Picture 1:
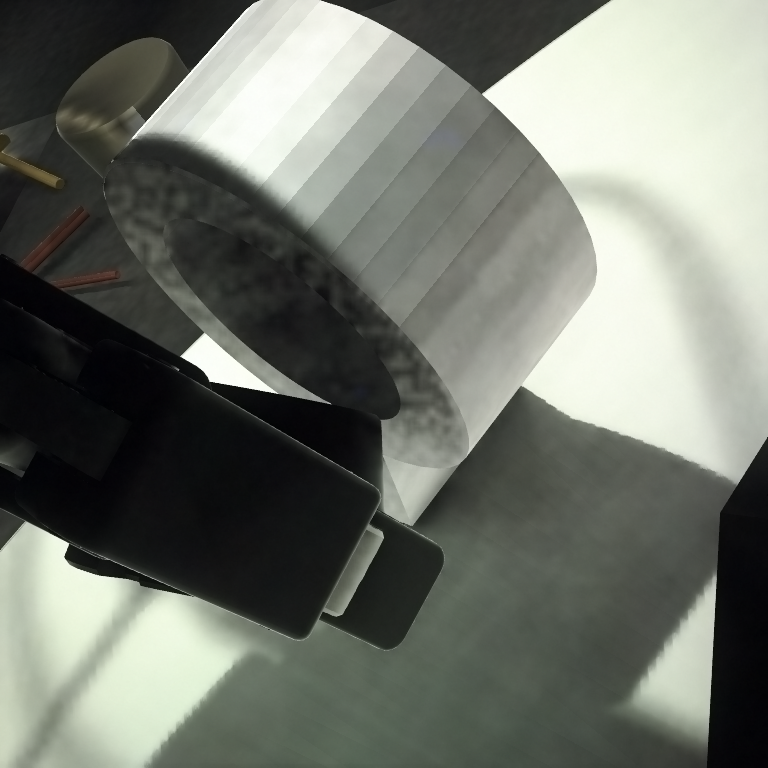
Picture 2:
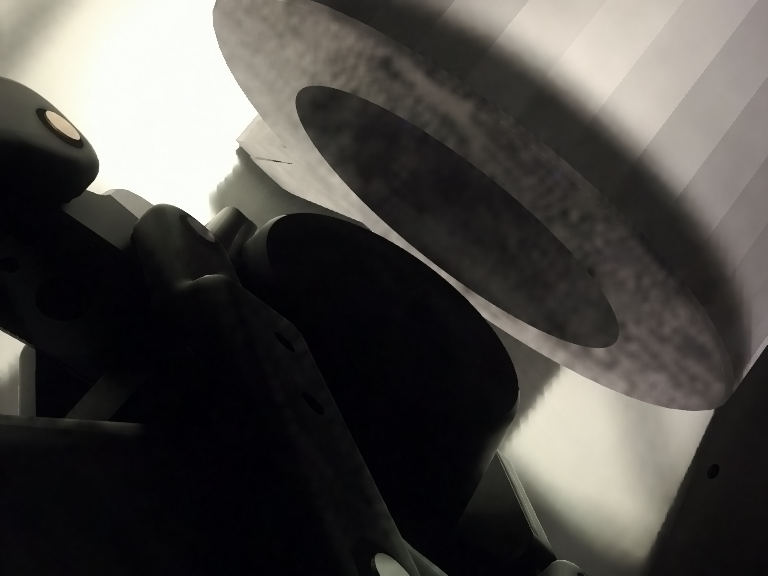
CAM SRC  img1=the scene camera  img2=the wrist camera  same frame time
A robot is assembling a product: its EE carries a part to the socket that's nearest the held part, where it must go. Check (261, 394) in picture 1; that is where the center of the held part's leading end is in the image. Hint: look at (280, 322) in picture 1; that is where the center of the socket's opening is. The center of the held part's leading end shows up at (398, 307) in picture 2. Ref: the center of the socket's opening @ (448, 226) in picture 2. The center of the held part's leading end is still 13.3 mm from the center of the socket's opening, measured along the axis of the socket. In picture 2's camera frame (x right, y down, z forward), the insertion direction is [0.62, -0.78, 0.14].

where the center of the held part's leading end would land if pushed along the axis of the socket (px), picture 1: (303, 342)
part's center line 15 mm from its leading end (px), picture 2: (346, 376)
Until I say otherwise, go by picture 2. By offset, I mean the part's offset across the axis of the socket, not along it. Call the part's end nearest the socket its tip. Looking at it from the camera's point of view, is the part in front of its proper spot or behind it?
behind
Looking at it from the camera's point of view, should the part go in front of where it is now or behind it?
front
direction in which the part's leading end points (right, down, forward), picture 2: [0.54, -0.74, -0.40]
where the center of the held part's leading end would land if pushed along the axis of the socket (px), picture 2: (451, 239)
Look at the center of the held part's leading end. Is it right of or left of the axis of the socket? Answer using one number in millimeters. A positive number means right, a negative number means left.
2
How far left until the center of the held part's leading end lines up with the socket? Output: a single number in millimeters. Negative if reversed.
2
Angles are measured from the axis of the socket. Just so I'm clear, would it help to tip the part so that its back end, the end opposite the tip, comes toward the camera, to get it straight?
Yes
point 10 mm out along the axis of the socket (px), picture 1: (248, 360)
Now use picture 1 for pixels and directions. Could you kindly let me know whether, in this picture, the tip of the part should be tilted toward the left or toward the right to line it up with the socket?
The tip should be tilted toward the right.
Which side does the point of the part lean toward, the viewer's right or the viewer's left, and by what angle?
The viewer's left, 29°
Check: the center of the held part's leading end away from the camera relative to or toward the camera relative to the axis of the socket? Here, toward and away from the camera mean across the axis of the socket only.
away
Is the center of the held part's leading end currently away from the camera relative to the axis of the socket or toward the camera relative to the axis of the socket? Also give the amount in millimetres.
away, 1 mm
